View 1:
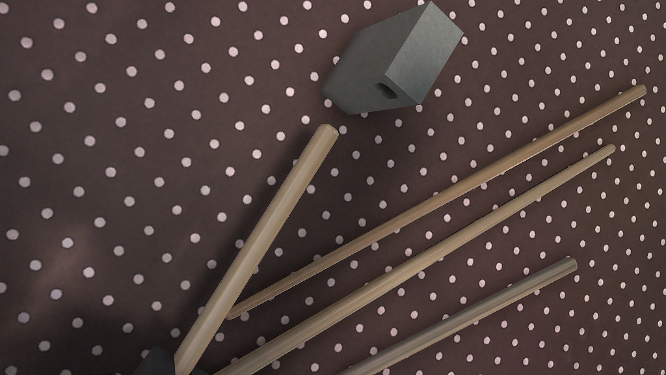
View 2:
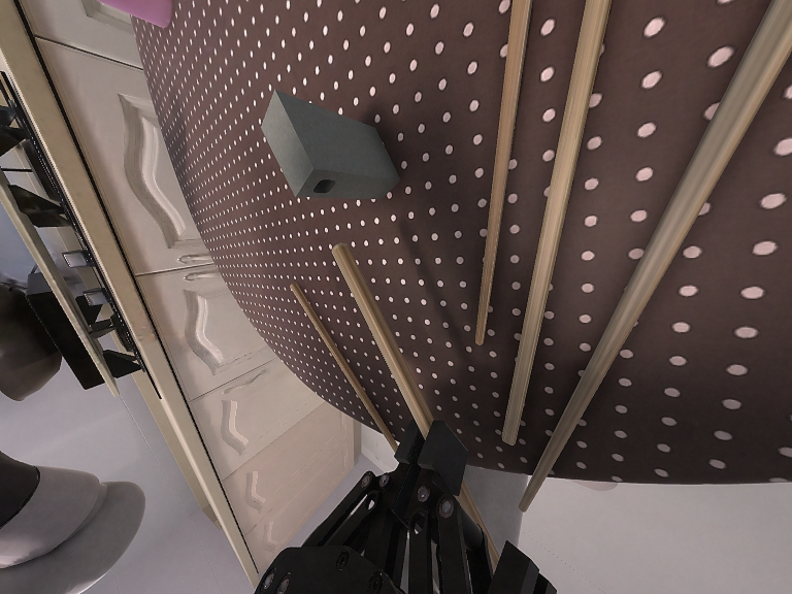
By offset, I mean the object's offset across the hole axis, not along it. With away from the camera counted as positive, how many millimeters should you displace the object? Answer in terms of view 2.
-7 mm

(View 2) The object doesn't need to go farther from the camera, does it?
No, it doesn't.

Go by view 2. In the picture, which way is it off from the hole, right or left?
left
